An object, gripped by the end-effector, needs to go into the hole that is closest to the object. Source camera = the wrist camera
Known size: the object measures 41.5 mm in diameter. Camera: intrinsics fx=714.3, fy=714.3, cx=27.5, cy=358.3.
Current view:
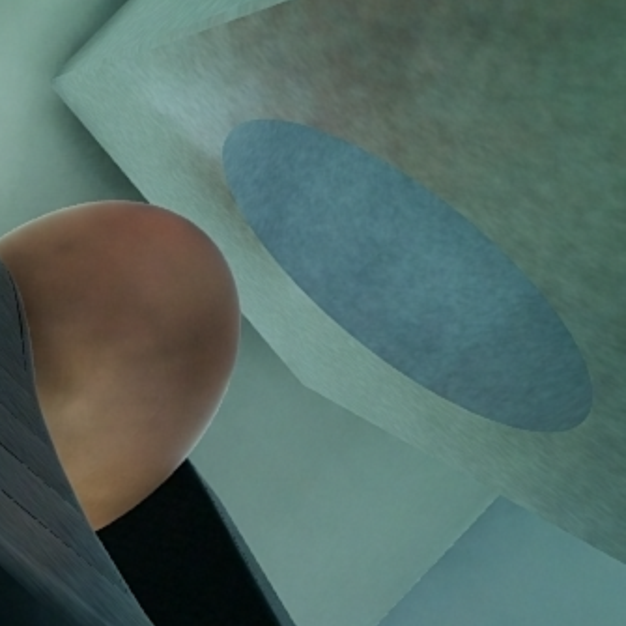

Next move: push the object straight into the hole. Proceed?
No. Move the object 17.9 mm down in the image and 20.1 mm towards the camera. Then slide it straight in.
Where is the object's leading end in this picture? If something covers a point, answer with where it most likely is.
[207, 238]
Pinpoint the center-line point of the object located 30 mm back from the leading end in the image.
[49, 384]
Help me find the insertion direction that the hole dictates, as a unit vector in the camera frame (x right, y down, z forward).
[0.71, -0.70, -0.06]
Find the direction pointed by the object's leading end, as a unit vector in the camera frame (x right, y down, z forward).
[0.73, -0.68, -0.07]
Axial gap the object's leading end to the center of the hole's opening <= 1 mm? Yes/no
No
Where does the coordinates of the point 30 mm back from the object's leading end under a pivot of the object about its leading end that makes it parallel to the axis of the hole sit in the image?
[53, 388]
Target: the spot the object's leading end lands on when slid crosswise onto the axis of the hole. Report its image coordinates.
[347, 310]
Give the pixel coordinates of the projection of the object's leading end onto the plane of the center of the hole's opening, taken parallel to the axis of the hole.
[230, 215]
